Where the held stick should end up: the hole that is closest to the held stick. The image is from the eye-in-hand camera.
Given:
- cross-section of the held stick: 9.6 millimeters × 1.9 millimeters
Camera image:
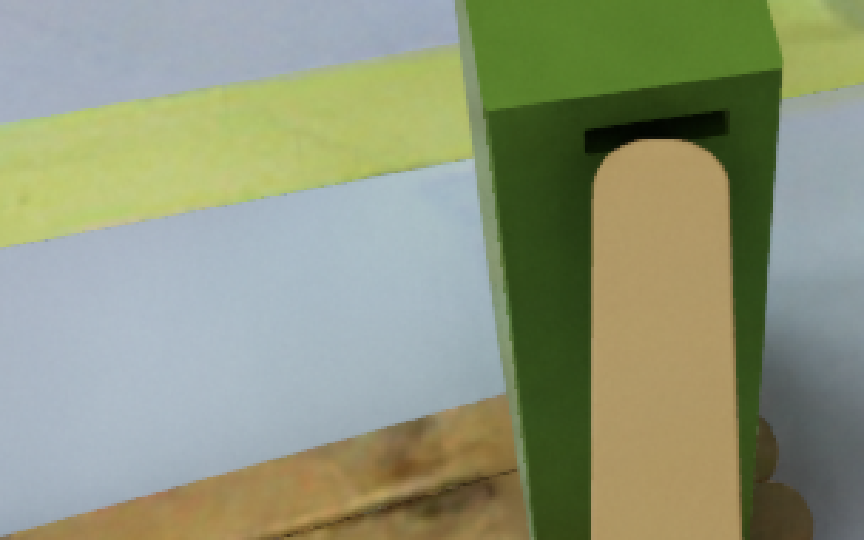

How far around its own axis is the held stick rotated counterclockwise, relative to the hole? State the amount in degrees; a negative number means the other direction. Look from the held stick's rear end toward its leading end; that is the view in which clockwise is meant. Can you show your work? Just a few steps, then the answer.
Across its leading end, its midline runs from (607, 145) to (713, 145)
Matched to the hole, that would run from (607, 146) to (713, 145)
So it's rolled about 1° clockwise
=> -1

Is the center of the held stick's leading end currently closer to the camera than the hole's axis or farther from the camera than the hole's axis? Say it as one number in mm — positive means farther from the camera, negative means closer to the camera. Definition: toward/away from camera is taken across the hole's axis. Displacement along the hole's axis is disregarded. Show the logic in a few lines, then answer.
Leading end at (660, 145), hole at (657, 132)
Gap along the axis ≈ 4.2 mm
Pushed straight in, it lands at (650, 99)
Its miss has a component of 33.3 px closer to the camera
Scale that way ≈ 8.04 px/mm
Offset = 33.3 / 8.04 = 4.1 mm
=> -4.1

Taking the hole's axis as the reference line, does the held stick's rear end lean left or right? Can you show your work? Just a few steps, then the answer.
Leading end at (660, 145)
20 mm back along its center line: (664, 390)
If it were straight, that would be at (713, 385)
The difference has a component of 48.8 px left
At about 15.02 px/mm, that's 48.8 / 15.02 = 3.2 mm
Its rear end leans asin(3.2 / 20) = 9° that way, so its leading end points right
=> Left
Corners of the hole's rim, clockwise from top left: (584, 129), (730, 108), (729, 134), (585, 155)
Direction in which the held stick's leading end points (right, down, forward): [-0.01, -0.84, 0.55]
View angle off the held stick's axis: 54°
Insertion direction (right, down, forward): [-0.17, -0.82, 0.54]
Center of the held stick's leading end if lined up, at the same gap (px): (667, 177)
